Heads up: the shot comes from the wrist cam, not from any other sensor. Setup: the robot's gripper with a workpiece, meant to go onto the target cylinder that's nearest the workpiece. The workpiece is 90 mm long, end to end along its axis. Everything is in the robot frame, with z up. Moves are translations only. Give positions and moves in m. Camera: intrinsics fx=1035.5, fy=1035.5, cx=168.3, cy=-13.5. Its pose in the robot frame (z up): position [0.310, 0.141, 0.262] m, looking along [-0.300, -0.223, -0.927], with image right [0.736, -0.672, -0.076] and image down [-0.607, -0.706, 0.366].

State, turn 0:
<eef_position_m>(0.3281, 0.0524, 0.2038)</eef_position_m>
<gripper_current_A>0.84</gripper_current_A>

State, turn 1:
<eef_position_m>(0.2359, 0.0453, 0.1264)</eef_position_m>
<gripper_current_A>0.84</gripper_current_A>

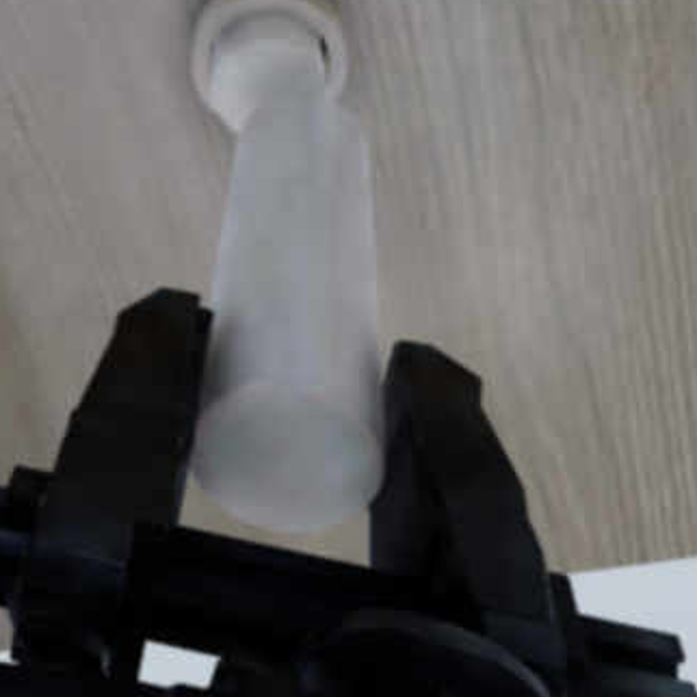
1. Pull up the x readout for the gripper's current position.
0.2359 m
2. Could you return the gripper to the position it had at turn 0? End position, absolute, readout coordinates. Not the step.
(0.3281, 0.0524, 0.2038)
